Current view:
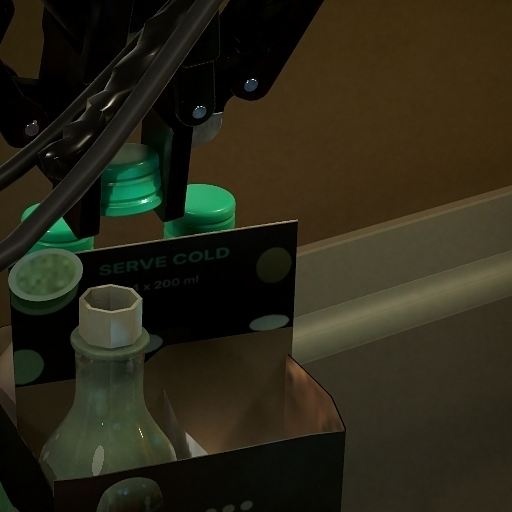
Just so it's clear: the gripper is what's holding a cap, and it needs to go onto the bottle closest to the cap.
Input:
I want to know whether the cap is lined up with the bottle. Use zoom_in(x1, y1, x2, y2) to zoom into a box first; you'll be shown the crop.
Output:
zoom_in(0, 110, 240, 350)
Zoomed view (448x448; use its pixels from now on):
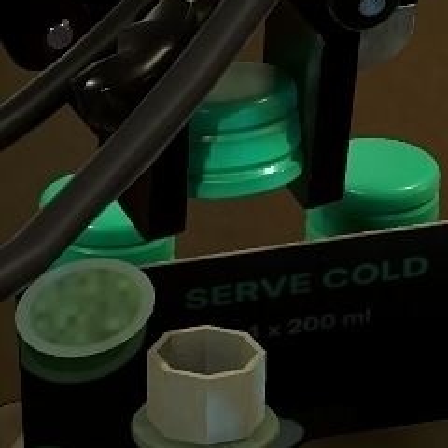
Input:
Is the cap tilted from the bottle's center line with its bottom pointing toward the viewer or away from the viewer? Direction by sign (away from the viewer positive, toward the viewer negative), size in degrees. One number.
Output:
-6
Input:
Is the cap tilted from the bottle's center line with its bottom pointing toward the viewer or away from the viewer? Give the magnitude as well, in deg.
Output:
toward, 6°
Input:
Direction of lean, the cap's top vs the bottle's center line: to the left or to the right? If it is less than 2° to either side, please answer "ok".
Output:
left
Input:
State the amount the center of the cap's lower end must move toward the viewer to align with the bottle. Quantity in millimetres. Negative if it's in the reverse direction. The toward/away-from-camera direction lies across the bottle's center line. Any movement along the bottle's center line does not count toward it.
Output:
-3.0
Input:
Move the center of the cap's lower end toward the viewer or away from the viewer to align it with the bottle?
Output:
away
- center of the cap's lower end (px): (229, 174)
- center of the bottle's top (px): (206, 351)
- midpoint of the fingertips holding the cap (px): (224, 191)
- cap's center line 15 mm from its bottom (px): (221, 91)
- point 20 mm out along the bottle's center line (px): (208, 250)
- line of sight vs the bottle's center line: 62°
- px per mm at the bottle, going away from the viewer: 2.6
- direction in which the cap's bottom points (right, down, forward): [0.07, 0.94, 0.35]
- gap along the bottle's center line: 36.2 mm
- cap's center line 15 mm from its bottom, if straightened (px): (230, 95)
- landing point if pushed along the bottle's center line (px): (225, 360)
